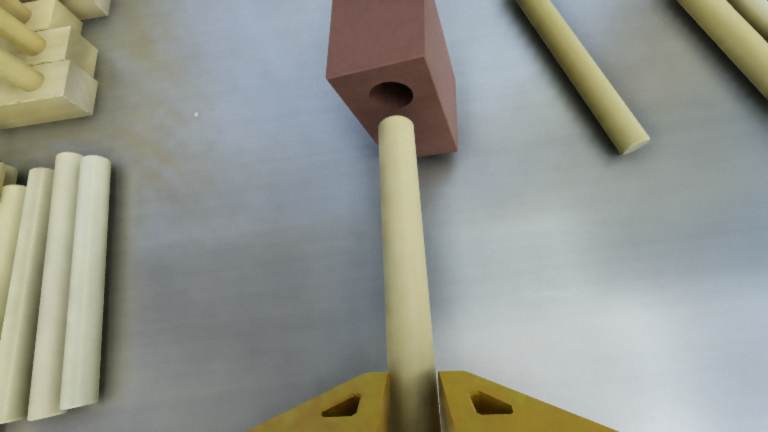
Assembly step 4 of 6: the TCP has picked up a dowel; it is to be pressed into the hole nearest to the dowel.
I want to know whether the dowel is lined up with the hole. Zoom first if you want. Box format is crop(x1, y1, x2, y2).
crop(270, 10, 530, 270)
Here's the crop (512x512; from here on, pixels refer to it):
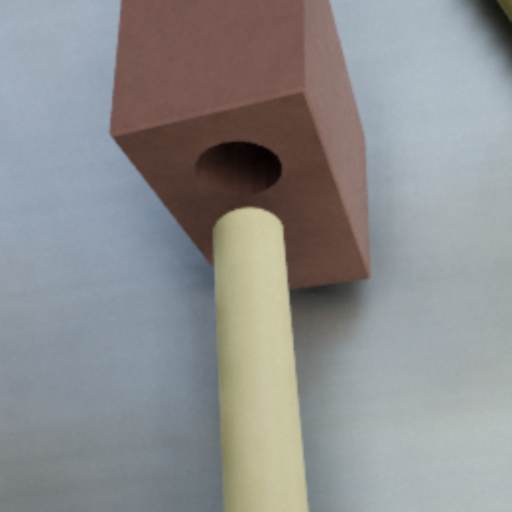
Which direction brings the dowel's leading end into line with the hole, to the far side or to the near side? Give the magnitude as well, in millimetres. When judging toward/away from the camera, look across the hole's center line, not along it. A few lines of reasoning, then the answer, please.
Leading end at [247, 228], hole at [238, 170]
Gap along the axis ≈ 8.4 mm
Pushed straight in, it lands at [248, 173]
Its miss has a component of 3.5 px to the far side
Scale that way ≈ 4.6 px/mm
Offset = 3.5 / 4.6 = 0.8 mm
Answer: 0.8 mm to the near side
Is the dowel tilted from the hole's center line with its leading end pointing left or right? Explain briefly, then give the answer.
Leading end at [247, 228]
30 mm back along its center line: [261, 441]
If it were straight, that would be at [243, 450]
The difference has a component of 17.2 px right
At about 8.62 px/mm, that's 17.2 / 8.62 = 2.0 mm
Its rear end leans asin(2.0 / 30) = 4° that way, so its leading end points left
Answer: left
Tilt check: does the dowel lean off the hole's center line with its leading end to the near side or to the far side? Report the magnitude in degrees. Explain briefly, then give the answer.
If it were straight, the dowel would be seen about 58° from end-on
It's seen about 52° from end-on
Its rear end leans 58 - 52 = 6° to the near side, so its leading end points to the far side
Answer: 6 degrees to the far side
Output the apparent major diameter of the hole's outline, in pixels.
87
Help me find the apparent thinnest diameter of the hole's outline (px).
53
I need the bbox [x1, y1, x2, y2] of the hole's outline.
[195, 141, 282, 195]
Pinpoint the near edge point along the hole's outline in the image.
[238, 141]
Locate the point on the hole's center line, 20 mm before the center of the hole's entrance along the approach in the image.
[235, 306]
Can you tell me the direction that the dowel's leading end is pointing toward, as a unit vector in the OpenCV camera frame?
[-0.04, -0.91, 0.41]
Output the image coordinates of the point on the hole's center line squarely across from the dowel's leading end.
[237, 224]
